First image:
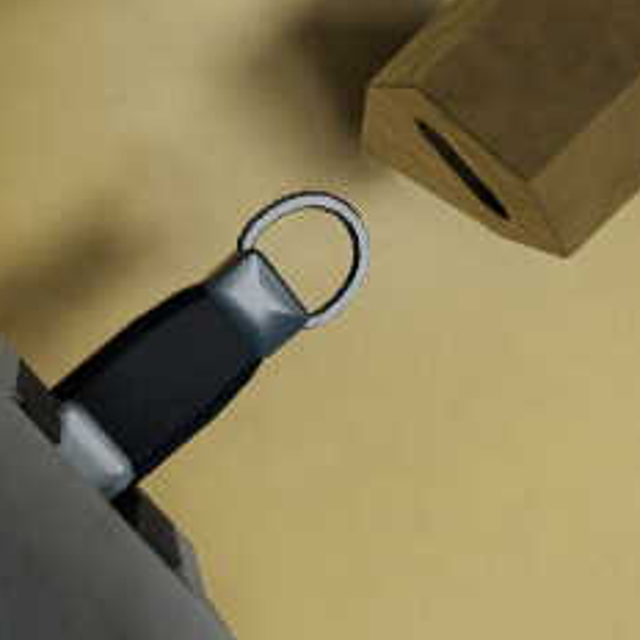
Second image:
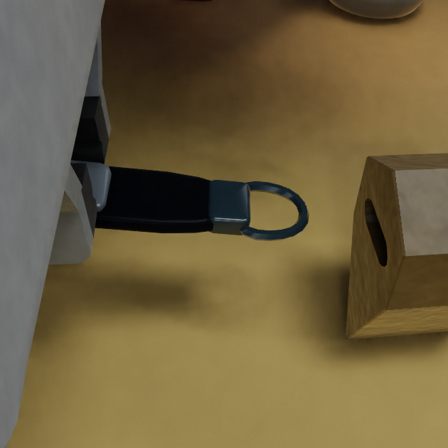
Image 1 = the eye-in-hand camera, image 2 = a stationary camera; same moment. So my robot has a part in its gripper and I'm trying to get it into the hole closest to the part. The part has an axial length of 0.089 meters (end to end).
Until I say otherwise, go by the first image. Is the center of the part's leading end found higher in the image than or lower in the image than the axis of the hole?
Higher
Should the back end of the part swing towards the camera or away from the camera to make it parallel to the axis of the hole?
Away
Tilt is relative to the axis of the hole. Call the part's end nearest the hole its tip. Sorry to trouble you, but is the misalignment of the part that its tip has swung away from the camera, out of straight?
Yes
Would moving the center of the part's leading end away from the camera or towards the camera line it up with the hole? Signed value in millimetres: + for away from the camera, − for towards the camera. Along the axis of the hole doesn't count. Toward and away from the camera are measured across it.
+3
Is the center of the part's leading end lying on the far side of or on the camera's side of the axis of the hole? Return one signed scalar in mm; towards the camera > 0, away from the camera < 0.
+3
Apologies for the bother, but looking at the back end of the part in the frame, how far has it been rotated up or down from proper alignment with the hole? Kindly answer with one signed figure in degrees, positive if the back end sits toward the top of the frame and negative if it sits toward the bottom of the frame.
+4.2°
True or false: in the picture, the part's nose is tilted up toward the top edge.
False
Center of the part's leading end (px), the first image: [358, 213]
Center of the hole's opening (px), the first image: [461, 169]
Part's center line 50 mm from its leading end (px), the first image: [111, 422]
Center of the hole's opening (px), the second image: [375, 231]
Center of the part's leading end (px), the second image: [309, 214]
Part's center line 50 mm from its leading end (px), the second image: [114, 197]
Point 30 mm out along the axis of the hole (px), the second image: [261, 237]
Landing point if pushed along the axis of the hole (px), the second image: [369, 211]
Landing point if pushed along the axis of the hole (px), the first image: [435, 138]
